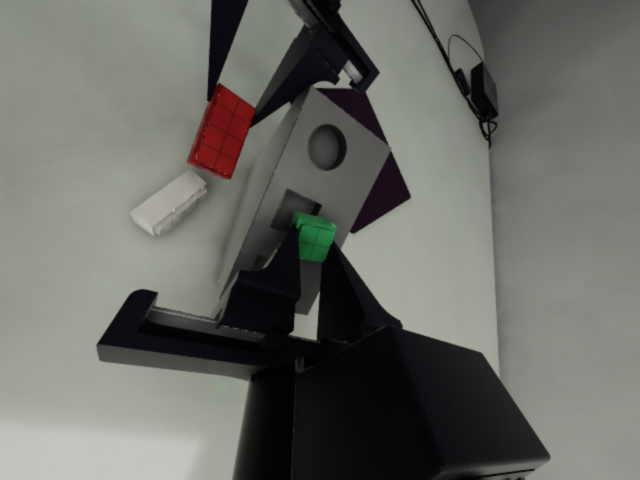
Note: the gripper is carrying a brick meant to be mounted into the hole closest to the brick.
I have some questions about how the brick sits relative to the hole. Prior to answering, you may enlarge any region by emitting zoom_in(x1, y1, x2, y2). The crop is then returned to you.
zoom_in(230, 140, 370, 280)
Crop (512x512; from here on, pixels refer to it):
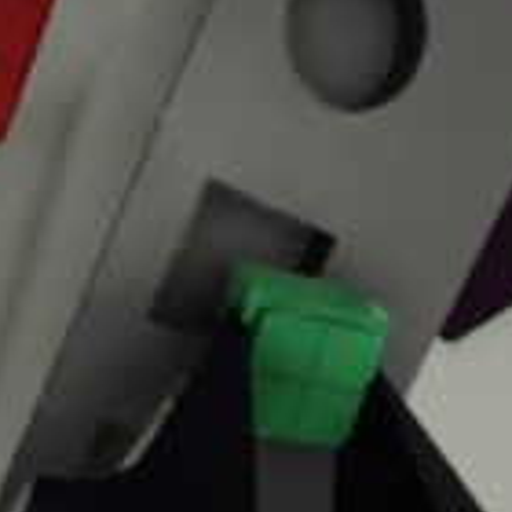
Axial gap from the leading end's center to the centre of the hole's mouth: 3.9 mm
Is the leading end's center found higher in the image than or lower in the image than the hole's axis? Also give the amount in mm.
14.6 mm lower
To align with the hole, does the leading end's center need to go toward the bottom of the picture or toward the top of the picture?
Up
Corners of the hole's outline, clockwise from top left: [208, 175], [337, 238], [276, 367], [144, 318]
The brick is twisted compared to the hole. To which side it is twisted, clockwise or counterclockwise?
Counterclockwise
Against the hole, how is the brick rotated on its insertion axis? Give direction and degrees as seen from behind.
Anticlockwise 11°
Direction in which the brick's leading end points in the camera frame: [-0.25, -0.40, 0.88]
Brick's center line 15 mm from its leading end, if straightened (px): [306, 360]
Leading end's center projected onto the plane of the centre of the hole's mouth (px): [277, 334]
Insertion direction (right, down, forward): [-0.38, -0.32, 0.87]
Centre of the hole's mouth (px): [244, 277]
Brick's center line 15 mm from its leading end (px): [297, 365]
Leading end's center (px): [283, 339]
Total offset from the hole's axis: 16.5 mm
